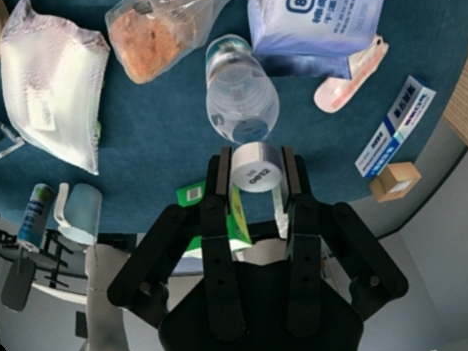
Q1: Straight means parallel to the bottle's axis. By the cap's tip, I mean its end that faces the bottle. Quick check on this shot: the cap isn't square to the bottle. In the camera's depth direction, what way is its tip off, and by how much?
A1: Away from the camera, 2.6°

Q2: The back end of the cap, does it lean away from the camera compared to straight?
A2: No

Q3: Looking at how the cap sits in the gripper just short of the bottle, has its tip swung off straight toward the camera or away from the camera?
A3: Its tip has swung 2.6° away from the camera.

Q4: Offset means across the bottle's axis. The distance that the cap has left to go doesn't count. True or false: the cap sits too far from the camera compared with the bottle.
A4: True

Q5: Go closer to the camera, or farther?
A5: Closer.

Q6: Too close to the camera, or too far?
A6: Too far.

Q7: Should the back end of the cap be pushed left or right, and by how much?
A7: Right, 9.8°

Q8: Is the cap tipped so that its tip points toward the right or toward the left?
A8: Its tip points toward the right.

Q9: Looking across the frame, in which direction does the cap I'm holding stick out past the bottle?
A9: To the left.

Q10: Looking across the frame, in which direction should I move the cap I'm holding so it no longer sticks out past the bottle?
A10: To the right.

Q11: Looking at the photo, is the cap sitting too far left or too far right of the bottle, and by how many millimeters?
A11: Too far left, 1 mm
